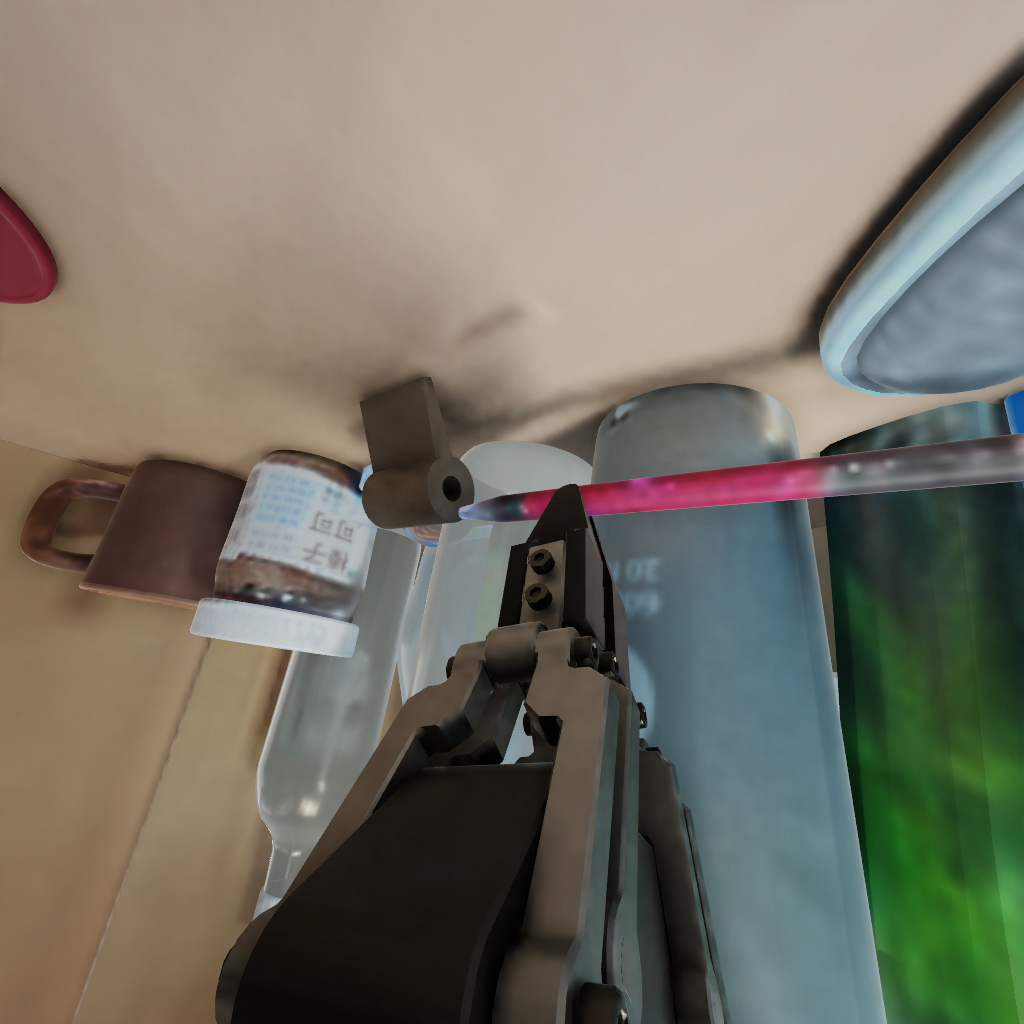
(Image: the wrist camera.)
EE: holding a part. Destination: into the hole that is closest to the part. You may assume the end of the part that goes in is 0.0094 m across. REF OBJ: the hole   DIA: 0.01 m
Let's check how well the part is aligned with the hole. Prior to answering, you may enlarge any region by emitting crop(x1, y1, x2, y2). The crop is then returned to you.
crop(420, 450, 550, 580)
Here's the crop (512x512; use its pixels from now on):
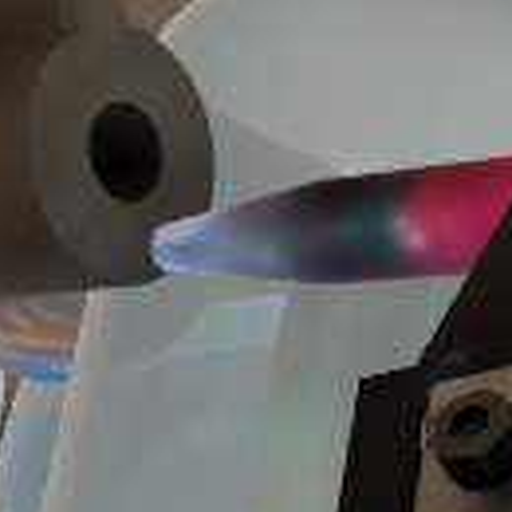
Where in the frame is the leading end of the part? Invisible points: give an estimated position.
[165, 248]
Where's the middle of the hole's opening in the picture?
[126, 152]
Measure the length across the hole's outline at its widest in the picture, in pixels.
103
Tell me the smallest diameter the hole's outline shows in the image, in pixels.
72
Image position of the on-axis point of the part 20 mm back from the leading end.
[342, 230]
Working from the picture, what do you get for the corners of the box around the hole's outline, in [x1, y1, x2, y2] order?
[89, 101, 162, 202]
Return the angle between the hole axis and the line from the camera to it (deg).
46
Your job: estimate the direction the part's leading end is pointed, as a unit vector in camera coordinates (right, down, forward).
[-0.85, 0.08, 0.53]
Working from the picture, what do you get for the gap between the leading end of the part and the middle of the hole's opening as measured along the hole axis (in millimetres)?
6
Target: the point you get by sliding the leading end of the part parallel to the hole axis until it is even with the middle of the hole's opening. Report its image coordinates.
[119, 253]
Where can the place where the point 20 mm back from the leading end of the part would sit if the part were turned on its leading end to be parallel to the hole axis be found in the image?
[330, 228]
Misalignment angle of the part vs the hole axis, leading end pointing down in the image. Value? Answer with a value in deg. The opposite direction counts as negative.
-1
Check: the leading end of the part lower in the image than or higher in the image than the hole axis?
Lower
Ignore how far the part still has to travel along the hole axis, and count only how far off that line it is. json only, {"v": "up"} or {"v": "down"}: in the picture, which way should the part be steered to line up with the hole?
{"v": "up"}
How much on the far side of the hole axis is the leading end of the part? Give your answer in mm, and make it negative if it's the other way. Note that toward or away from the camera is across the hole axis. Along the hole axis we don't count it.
-3
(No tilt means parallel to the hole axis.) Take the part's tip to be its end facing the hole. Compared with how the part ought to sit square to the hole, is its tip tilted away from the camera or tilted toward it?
Toward it
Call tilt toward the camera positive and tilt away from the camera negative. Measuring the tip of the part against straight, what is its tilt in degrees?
+5°
